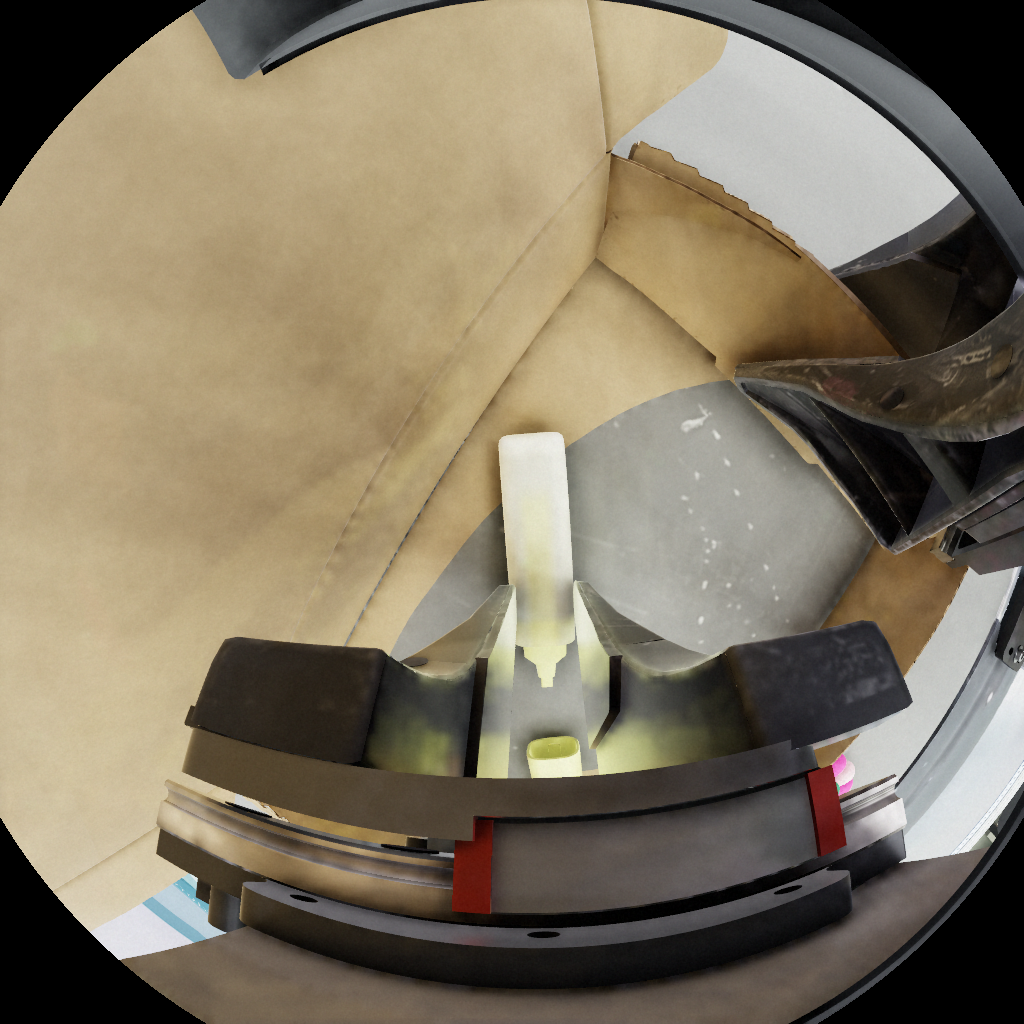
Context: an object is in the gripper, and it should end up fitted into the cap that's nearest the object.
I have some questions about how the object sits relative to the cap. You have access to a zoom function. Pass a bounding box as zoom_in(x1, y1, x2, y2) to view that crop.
zoom_in(430, 560, 640, 770)
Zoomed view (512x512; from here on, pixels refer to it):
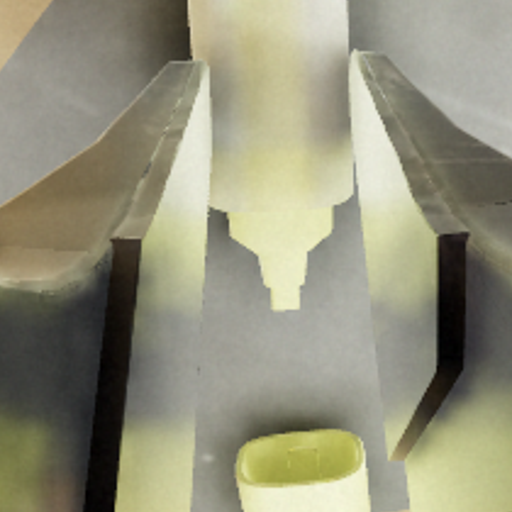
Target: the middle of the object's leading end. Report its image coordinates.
(285, 307)
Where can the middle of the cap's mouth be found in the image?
(299, 458)
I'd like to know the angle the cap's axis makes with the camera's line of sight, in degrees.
48
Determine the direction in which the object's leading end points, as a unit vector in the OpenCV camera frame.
[0.08, 0.98, 0.16]
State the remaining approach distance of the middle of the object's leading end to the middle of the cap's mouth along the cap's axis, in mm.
34.8 mm
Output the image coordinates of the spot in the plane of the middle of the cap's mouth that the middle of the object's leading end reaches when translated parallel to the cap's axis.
(308, 457)
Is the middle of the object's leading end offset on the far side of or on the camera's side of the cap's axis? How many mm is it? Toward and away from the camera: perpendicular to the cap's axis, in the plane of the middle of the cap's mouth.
0.1 mm to the camera's side
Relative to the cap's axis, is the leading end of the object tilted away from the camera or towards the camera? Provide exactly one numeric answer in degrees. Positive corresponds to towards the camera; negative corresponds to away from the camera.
-1
